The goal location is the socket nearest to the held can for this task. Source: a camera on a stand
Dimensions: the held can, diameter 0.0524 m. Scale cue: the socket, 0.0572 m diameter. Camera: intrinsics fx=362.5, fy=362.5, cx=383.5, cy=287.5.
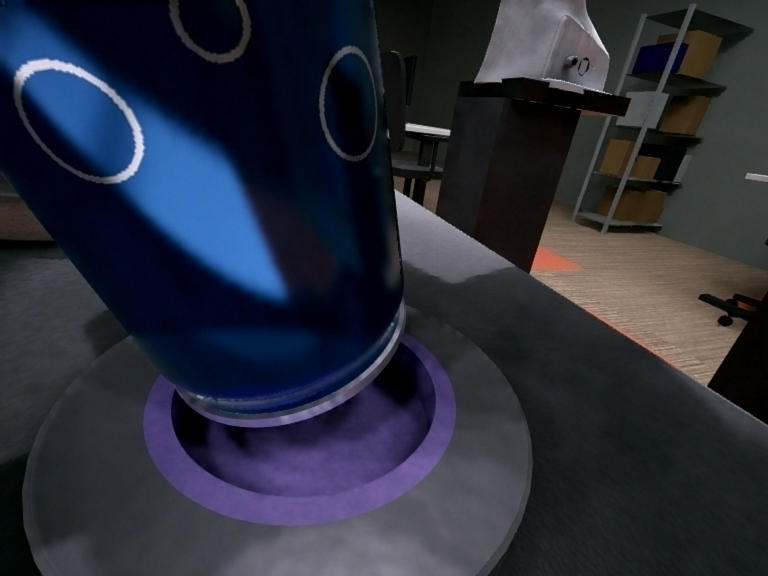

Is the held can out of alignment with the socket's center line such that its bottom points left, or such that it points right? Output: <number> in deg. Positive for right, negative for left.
16
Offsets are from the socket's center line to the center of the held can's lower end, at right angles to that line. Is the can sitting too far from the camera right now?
Yes
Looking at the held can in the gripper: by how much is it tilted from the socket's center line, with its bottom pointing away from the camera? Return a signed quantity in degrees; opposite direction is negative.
11
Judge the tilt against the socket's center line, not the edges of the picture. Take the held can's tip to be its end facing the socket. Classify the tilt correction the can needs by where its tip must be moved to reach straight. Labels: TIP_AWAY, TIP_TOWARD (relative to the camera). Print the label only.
TIP_TOWARD
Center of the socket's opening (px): [313, 379]
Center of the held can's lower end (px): [293, 324]
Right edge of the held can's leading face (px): [404, 303]
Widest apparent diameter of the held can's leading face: 242 px
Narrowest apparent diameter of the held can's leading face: 154 px
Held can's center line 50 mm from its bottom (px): [198, 75]
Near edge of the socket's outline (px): [314, 496]
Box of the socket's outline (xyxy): [171, 316, 435, 496]
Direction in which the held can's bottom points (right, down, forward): [0.12, 0.77, 0.62]
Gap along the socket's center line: 11 mm
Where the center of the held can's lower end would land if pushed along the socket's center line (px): [293, 363]
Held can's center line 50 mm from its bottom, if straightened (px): [297, 73]
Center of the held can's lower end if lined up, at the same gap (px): [315, 338]
